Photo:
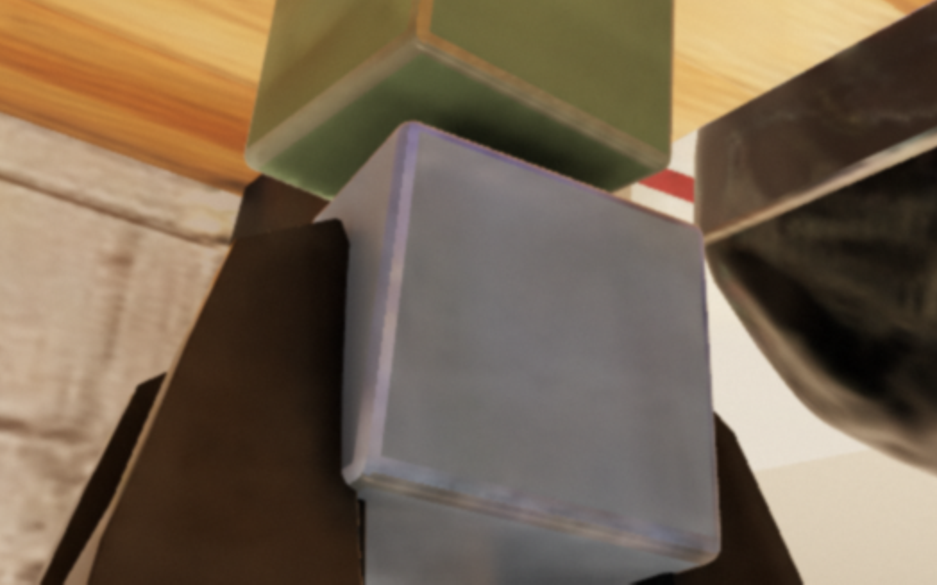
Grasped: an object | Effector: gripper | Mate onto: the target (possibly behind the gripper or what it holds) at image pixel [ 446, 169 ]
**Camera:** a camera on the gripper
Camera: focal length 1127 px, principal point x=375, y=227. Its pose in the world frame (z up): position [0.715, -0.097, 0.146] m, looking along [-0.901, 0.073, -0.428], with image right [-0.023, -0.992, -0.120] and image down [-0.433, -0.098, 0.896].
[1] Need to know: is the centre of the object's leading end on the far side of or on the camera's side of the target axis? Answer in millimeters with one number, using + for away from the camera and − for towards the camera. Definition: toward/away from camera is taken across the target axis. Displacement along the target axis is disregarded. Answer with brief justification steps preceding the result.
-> Leading end at x=470, y=248, target at x=446, y=169
Gap along the axis ≈ 7.9 mm
Pushed straight on, it lands at x=477, y=171
Its miss has a component of 1.0 px towards the camera
Scale that way ≈ 5.18 px/mm
Offset = 1.0 / 5.18 = 0.2 mm
=> -0.2
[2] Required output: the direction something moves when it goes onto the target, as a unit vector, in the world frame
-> [0.00, 0.00, -1.00]
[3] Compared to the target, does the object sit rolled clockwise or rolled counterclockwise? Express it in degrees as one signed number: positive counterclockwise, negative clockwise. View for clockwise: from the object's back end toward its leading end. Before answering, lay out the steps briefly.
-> Across its leading end, its midline runs from x=323, y=200 to x=602, y=291
Matched to the target, that would run from x=336, y=188 to x=587, y=300
So it's rolled about 9° counterclockwise
=> 9
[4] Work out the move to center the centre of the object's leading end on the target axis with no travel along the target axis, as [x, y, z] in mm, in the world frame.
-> [-0.2, 2.9, 0.0]
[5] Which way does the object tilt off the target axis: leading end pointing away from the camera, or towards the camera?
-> Away
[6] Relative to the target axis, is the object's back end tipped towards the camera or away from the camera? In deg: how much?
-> 7° towards
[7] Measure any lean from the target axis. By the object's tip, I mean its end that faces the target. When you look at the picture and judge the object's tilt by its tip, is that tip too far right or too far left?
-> The tip is too far left.
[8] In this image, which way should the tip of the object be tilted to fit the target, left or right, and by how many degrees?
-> Right, 4 degrees
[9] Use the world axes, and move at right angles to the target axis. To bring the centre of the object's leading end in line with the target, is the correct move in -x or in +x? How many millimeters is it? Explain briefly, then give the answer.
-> Move right ≈ -2.9 mm, along [0.00, -1.00, 0.00]
Move away from the camera ≈ 0.2 mm, along [-1.00, 0.00, 0.00]
x: -2.9 × 0.0 + 0.2 × -1.0 = -0.2 mm
=> 0.2 mm -x
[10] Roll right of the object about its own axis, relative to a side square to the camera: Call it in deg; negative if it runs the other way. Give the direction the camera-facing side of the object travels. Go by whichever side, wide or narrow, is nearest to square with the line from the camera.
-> 31
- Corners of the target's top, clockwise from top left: x=234, y=165, x=418, y=37, x=677, y=173, x=466, y=262
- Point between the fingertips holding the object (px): x=436, y=366
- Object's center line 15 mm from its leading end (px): x=468, y=403
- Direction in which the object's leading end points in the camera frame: [0.06, -0.84, 0.53]
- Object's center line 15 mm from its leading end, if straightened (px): x=455, y=409
